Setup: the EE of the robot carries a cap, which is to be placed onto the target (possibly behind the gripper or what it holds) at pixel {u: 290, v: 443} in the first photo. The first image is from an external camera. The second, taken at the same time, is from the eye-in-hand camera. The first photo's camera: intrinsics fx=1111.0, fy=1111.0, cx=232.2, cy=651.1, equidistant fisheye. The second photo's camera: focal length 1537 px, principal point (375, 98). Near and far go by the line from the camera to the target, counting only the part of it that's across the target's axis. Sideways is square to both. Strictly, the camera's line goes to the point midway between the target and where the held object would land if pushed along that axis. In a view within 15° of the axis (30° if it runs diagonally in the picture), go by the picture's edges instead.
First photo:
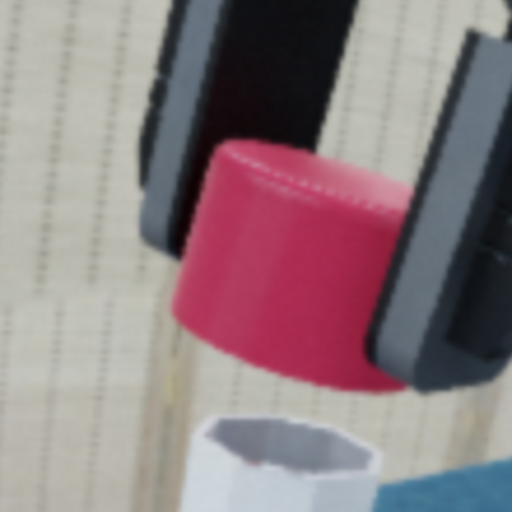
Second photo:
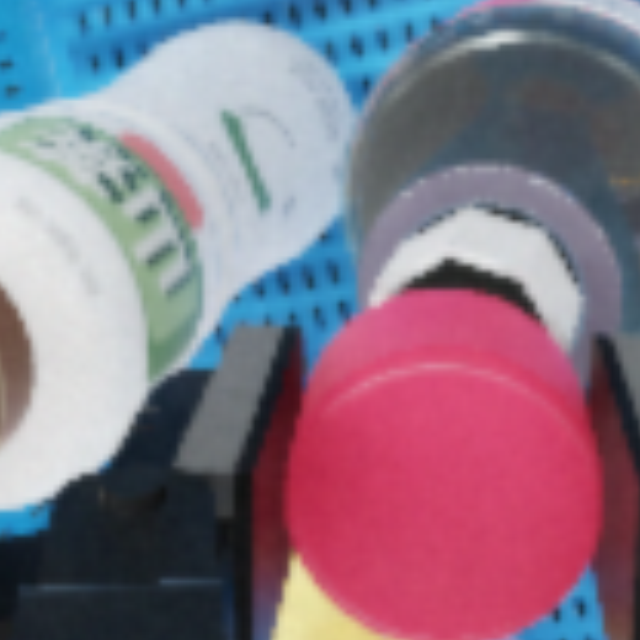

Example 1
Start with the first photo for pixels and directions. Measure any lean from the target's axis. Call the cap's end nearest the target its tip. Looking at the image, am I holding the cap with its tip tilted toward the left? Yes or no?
Yes
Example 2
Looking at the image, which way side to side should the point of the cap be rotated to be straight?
Right
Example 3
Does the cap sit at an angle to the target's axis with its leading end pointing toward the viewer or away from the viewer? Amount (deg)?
5 degrees away
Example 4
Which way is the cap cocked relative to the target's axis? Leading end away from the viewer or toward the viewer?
away
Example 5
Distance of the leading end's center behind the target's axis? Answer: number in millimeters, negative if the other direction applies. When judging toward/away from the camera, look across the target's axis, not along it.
-3
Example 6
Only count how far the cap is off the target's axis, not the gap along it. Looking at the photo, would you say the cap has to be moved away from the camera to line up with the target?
Yes
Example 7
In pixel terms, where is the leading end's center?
(293, 337)
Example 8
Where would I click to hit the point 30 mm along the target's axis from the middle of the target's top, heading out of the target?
(333, 206)
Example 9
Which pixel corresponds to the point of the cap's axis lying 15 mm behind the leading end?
(332, 219)
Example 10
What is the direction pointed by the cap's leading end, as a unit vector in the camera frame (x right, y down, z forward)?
[-0.27, 0.79, 0.54]
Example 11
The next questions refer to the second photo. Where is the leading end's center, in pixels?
(443, 425)
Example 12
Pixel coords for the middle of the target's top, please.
(461, 350)
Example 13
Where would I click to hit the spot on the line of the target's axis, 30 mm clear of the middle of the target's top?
(415, 453)
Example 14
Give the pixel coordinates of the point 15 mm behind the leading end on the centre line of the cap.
(443, 484)
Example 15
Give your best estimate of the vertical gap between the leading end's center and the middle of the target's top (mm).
14
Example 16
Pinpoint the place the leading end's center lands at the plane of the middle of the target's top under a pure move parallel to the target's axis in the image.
(462, 379)
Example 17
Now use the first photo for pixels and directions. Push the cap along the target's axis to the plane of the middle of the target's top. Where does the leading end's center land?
(274, 447)
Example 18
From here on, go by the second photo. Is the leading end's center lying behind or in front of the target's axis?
behind
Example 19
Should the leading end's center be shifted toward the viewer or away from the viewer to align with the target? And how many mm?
3 mm toward
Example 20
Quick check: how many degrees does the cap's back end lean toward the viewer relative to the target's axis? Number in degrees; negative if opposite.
+4
